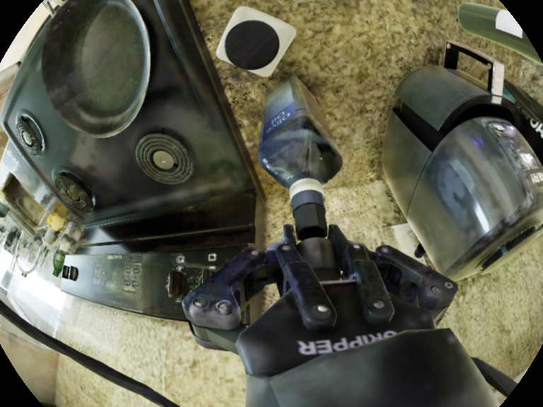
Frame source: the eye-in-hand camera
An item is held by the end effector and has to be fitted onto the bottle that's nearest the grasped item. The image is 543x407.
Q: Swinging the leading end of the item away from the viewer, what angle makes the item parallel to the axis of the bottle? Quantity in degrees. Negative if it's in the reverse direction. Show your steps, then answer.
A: Leading end at [314, 251]
20 mm back along its center line: [317, 274]
If it were straight, that would be at [316, 276]
The difference has a component of 1.9 px toward the viewer
At about 0.52 px/mm, that's 1.9 / 0.52 = 3.7 mm
Its rear end leans asin(3.7 / 20) = 11° that way, so its leading end points away from the viewer
Final answer: -11

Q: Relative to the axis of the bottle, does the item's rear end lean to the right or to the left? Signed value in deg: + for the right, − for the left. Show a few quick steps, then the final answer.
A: Leading end at [314, 251]
20 mm back along its center line: [317, 274]
If it were straight, that would be at [316, 276]
The difference has a component of 0.6 px to the right
At about 1.46 px/mm, that's 0.6 / 1.46 = 0.4 mm
Its rear end leans asin(0.4 / 20) = 1° that way, so its leading end points to the left
Final answer: 1

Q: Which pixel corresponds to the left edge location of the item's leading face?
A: [292, 254]

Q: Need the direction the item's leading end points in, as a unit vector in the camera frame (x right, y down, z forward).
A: [0.03, -0.61, 0.79]

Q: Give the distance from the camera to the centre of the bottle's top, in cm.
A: 16.8 cm

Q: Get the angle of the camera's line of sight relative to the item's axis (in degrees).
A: 52

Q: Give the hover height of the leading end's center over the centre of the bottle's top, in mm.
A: 17.0

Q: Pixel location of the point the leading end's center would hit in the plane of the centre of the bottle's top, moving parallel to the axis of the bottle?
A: [311, 232]
